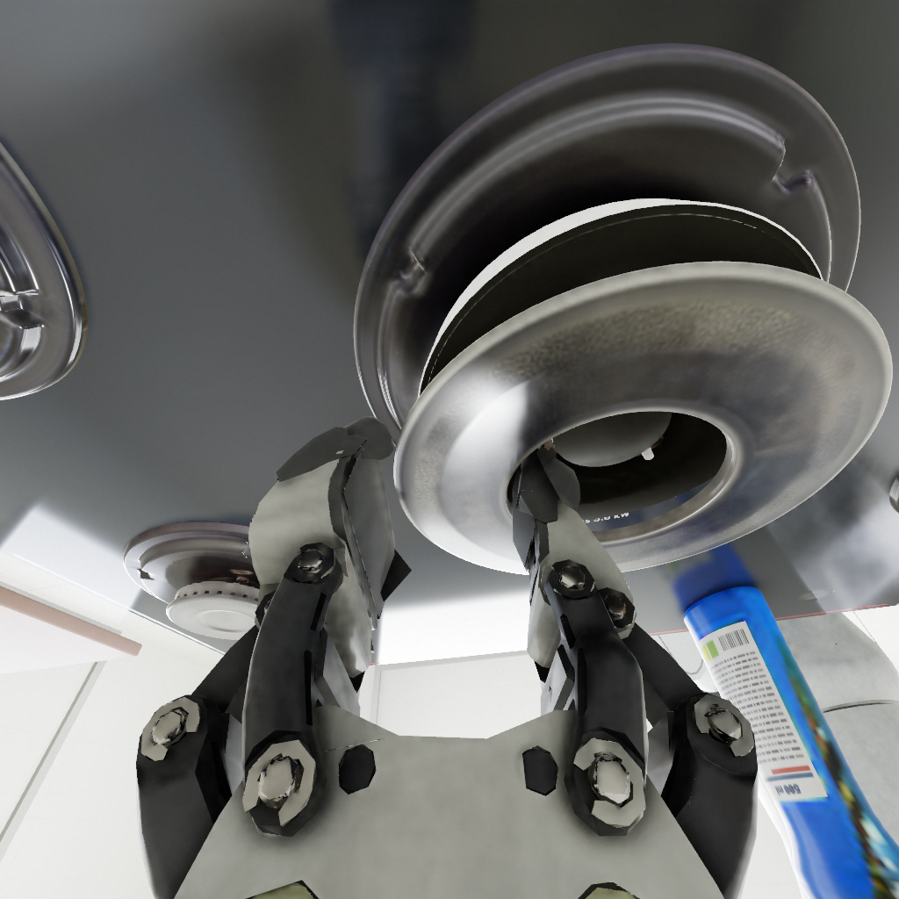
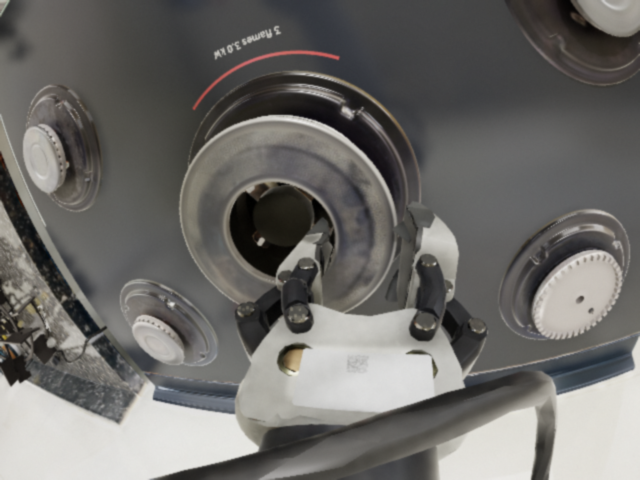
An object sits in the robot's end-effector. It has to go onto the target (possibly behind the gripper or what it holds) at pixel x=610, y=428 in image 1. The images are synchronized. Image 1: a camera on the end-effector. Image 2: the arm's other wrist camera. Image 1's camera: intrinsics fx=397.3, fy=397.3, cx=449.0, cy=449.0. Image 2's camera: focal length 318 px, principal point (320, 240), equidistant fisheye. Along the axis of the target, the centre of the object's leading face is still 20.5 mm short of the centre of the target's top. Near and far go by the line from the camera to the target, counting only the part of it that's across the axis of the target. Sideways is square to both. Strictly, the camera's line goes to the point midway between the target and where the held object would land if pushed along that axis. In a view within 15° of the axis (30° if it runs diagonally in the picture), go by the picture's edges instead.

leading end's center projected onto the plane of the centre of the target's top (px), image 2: (289, 217)
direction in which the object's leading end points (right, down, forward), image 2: [0.16, -0.47, 0.87]
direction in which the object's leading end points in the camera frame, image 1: [-0.01, -0.75, 0.66]
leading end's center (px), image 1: (609, 478)
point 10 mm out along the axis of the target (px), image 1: (619, 449)

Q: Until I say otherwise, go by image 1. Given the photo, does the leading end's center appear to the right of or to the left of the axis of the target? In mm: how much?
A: left, 6.4 mm
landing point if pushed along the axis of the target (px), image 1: (591, 434)
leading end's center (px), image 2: (280, 233)
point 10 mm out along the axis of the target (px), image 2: (276, 227)
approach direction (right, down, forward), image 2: [0.18, -0.51, 0.84]

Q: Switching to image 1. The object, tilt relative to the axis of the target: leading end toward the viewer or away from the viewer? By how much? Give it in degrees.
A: toward, 2°

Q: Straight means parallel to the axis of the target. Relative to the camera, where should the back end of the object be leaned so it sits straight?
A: Toward the camera

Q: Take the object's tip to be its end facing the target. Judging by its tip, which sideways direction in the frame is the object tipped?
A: Right
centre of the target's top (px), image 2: (281, 220)

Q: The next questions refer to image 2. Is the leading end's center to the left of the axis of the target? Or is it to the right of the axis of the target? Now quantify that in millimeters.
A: right, 3.7 mm
